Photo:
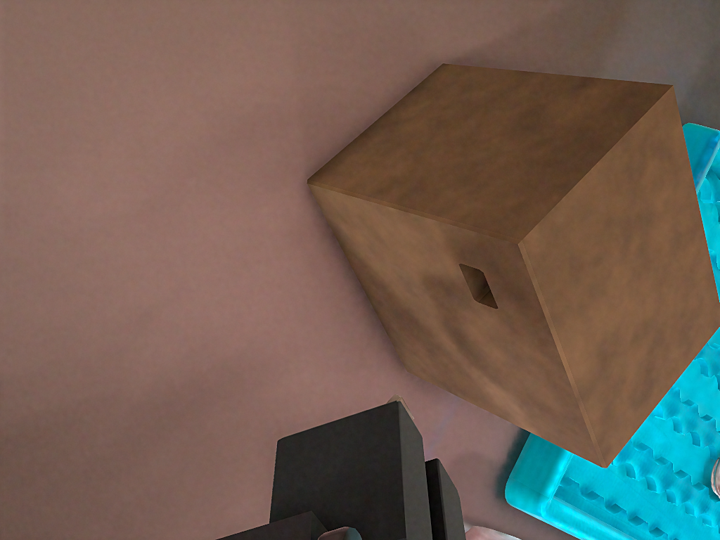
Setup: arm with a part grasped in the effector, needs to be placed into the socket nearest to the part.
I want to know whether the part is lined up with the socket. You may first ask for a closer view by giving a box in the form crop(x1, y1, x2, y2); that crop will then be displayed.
crop(350, 190, 610, 450)
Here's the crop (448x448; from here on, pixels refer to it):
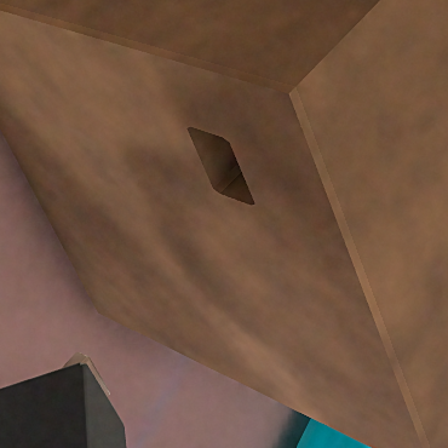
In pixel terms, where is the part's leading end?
[94, 372]
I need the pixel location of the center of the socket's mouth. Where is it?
[221, 166]
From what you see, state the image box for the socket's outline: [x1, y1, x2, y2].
[185, 124, 256, 207]
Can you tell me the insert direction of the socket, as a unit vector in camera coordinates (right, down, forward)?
[0.68, -0.64, 0.36]
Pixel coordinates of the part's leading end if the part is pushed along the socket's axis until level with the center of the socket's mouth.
[258, 199]
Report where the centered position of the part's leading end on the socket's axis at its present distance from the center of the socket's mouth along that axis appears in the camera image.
[55, 335]
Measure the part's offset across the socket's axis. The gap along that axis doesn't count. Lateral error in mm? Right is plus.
3.8 mm
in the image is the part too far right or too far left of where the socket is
too far right
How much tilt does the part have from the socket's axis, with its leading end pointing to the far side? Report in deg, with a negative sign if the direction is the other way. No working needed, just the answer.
1
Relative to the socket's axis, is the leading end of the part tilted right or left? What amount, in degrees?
1° left
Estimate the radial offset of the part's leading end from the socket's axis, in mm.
3.8
